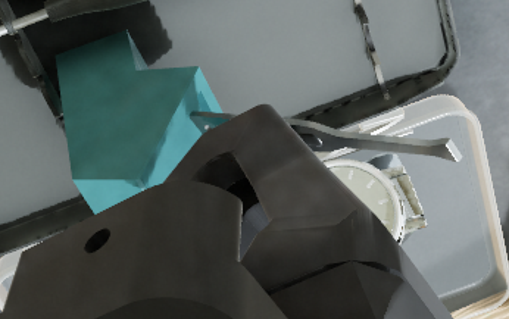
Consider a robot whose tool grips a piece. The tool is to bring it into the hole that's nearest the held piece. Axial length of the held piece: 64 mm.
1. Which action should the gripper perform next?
Swing the piece's tail end 4° toward the top of the picture and 24° away from the viewer, pivoting on its leading end. Shift the piece 3 mm toward the top of the picture and 5 mm away from the viewer. Then slide it straight in.
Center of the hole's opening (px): (206, 110)
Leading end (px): (198, 125)
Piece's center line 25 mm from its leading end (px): (280, 133)
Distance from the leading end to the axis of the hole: 6 mm
